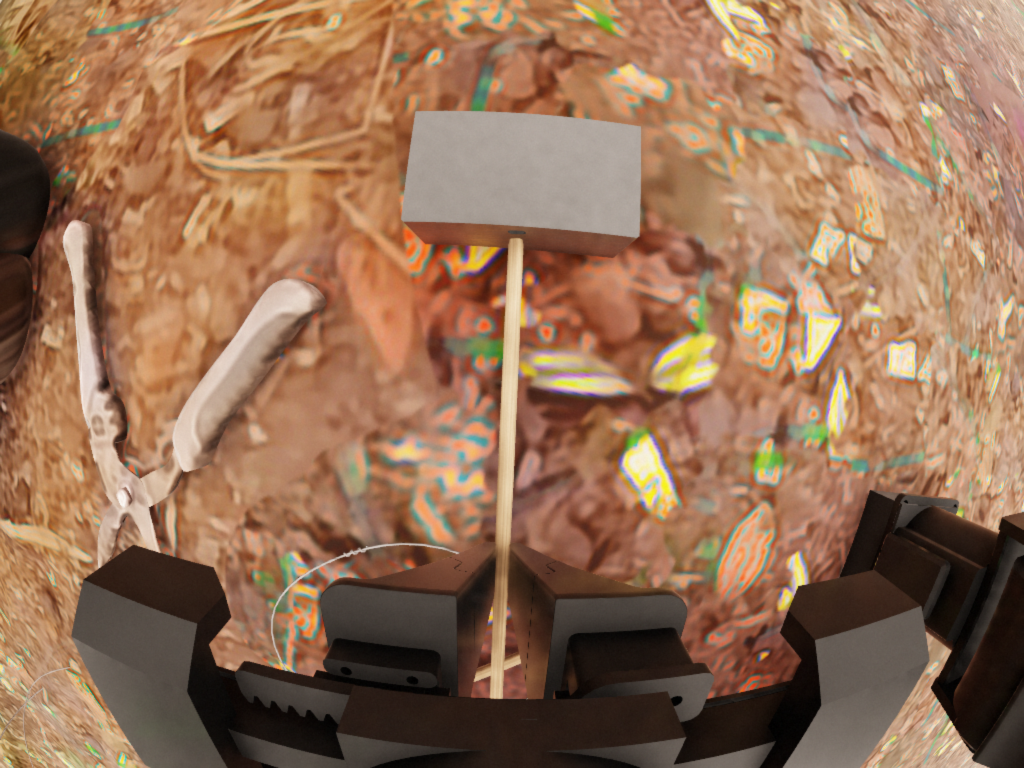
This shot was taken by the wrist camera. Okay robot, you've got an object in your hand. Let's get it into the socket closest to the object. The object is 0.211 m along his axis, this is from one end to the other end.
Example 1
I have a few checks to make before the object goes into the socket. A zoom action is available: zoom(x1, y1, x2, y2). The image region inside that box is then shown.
zoom(460, 220, 560, 320)
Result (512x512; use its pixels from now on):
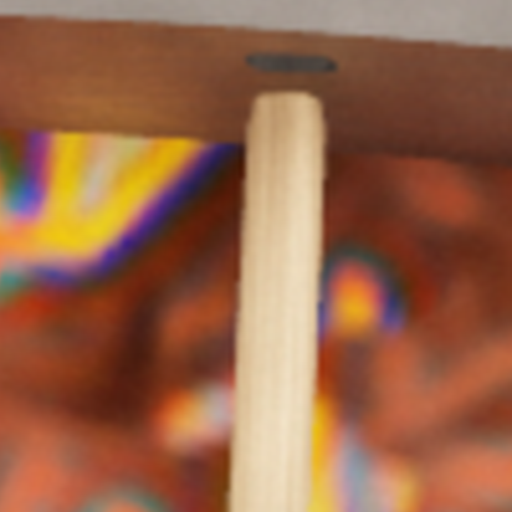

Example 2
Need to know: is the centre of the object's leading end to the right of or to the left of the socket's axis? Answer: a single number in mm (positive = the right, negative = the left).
-0.1

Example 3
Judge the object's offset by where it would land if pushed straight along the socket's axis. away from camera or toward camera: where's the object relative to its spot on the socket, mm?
away from camera, 7.8 mm

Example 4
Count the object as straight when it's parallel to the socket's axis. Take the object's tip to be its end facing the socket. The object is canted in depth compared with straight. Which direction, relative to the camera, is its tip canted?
Away from the camera

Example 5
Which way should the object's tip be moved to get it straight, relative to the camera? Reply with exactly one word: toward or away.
toward

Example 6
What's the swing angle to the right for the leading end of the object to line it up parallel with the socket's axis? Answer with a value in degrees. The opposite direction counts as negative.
2

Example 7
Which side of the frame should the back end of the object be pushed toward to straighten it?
Left

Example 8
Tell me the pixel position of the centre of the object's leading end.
x=287, y=102

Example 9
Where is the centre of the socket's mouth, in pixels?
x=291, y=63

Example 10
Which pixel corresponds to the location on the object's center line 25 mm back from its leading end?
x=271, y=468

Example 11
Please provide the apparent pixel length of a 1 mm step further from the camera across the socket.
3.7

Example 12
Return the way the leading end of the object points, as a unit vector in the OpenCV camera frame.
[0.04, -1.00, 0.00]

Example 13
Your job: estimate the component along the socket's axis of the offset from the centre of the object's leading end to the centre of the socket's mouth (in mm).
0.8 mm

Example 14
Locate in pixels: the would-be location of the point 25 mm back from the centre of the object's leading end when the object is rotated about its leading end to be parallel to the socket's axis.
x=260, y=471

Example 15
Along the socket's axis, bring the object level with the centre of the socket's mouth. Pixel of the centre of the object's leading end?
x=288, y=90

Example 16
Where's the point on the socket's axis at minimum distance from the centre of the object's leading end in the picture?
x=290, y=76
